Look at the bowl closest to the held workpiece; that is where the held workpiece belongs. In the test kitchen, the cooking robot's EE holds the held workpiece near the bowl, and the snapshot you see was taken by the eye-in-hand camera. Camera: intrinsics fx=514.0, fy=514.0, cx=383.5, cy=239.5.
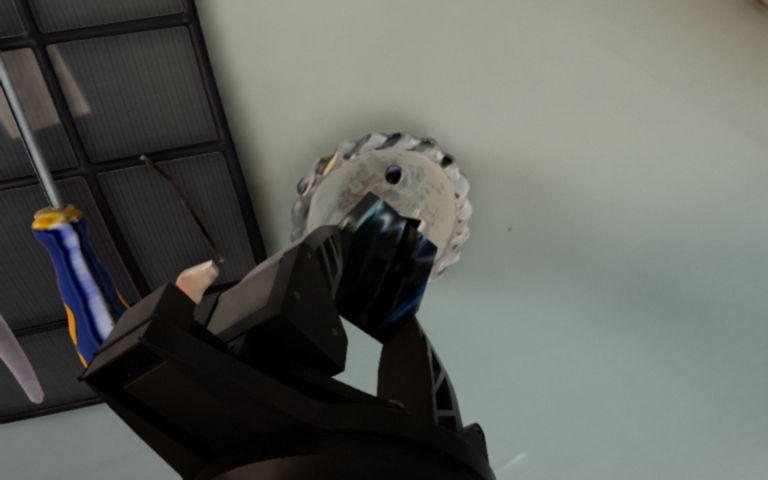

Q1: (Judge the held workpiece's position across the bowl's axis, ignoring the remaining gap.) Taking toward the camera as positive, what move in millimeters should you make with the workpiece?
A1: 1.8 mm

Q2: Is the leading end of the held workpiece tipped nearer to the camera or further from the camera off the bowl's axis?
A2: Further

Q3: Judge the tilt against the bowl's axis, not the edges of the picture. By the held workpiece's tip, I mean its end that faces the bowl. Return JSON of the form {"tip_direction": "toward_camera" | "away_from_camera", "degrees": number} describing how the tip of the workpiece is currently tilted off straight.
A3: {"tip_direction": "away_from_camera", "degrees": 6}

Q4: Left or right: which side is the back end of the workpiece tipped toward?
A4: Right

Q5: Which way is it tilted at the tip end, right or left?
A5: left
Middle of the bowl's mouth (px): [383, 224]
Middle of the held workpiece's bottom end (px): [371, 262]
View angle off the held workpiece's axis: 26 degrees
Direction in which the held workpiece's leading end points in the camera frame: [-0.34, -0.26, 0.90]
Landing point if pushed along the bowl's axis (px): [363, 234]
